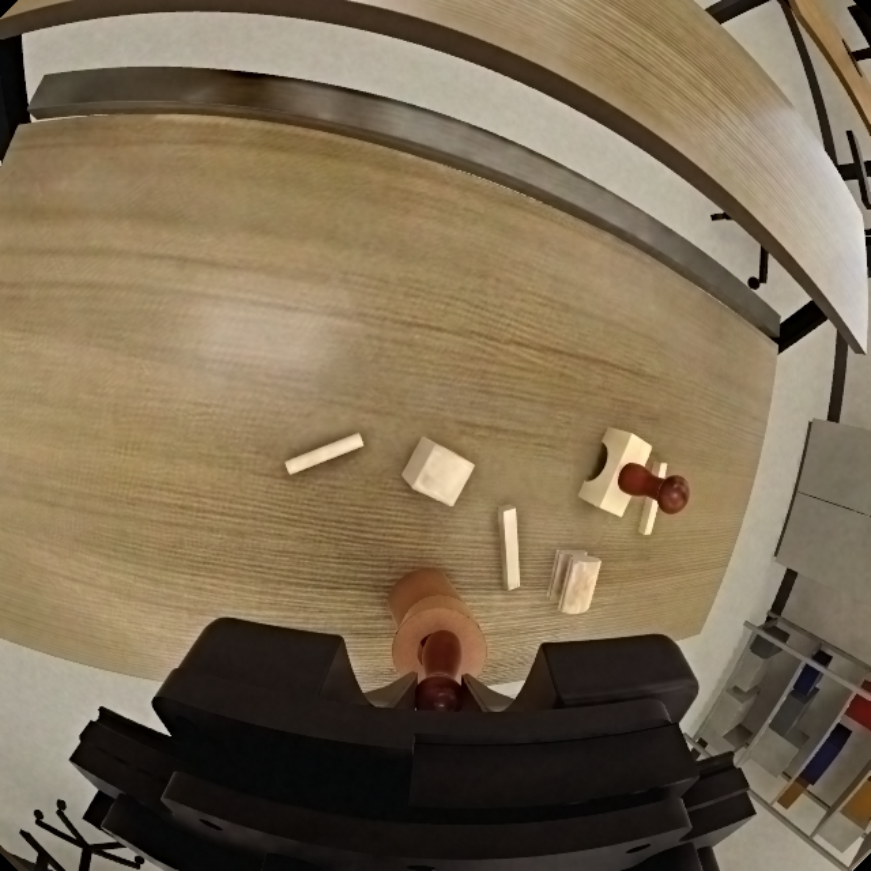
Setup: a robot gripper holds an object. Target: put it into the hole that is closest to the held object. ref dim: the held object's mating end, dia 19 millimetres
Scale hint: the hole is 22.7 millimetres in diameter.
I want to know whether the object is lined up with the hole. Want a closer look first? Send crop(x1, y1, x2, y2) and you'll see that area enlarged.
crop(370, 590, 510, 730)
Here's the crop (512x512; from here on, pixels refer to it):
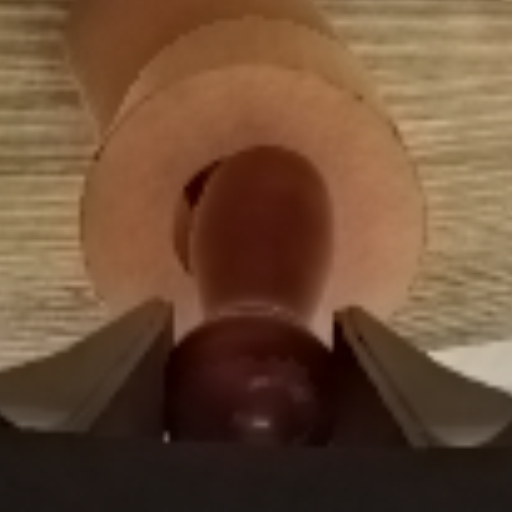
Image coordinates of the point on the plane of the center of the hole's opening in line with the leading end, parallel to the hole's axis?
(267,200)
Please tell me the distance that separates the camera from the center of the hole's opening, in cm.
22.2 cm
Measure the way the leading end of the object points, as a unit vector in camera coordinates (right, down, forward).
[0.04, 0.17, 0.98]
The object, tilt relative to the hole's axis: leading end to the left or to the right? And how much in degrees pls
1.5° right
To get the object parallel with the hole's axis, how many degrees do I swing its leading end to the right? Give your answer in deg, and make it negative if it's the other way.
-1.5
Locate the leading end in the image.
(267,202)
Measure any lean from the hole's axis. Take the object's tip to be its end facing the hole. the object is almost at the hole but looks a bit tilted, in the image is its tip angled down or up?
its tip is angled up.
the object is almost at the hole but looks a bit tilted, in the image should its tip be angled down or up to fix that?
its tip should be angled down.
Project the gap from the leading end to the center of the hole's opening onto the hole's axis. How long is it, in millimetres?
Can't tell exactly from nearly end-on: probably 0 to 21 mm. A side view would help.
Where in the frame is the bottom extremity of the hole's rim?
(252,304)
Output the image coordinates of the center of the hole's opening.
(252,229)
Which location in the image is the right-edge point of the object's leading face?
(331,202)
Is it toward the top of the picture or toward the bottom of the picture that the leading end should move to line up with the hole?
down
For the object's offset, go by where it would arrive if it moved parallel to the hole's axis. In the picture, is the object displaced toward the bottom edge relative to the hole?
No
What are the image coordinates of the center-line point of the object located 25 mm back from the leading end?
(263,267)
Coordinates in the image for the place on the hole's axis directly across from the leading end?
(252,232)
